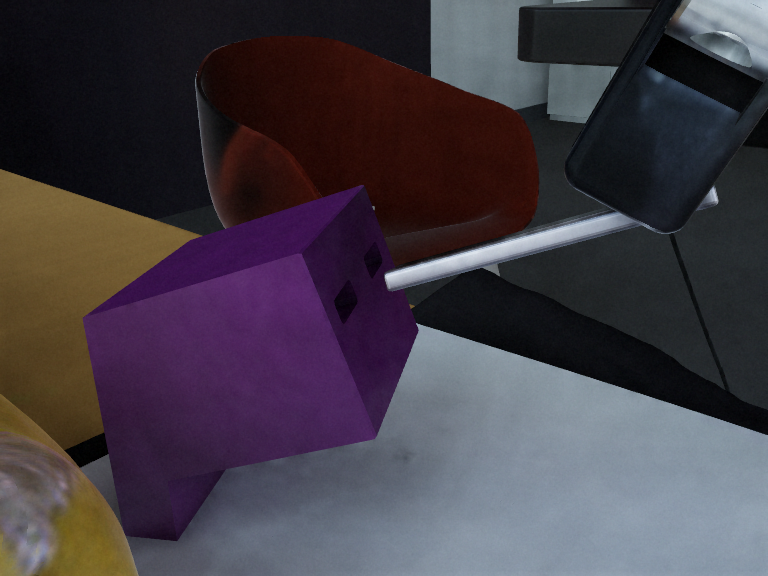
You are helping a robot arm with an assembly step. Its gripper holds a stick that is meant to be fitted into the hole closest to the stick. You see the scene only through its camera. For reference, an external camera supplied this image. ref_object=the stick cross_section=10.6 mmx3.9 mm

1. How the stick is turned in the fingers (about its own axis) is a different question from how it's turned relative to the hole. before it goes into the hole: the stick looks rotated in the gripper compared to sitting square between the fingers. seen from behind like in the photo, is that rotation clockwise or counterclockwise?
clockwise
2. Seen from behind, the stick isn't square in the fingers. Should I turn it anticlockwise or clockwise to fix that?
anticlockwise
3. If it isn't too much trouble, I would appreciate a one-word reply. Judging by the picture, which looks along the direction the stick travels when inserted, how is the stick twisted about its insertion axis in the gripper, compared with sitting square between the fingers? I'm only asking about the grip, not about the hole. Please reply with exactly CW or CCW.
CW
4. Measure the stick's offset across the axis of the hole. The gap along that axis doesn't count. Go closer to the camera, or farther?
Farther.
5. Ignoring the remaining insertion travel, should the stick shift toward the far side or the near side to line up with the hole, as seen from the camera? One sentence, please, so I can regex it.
It should shift toward the far side.
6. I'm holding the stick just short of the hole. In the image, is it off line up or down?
up
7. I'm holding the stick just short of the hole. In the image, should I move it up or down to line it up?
down
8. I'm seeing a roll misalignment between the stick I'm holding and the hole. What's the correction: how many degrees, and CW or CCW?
13° CCW
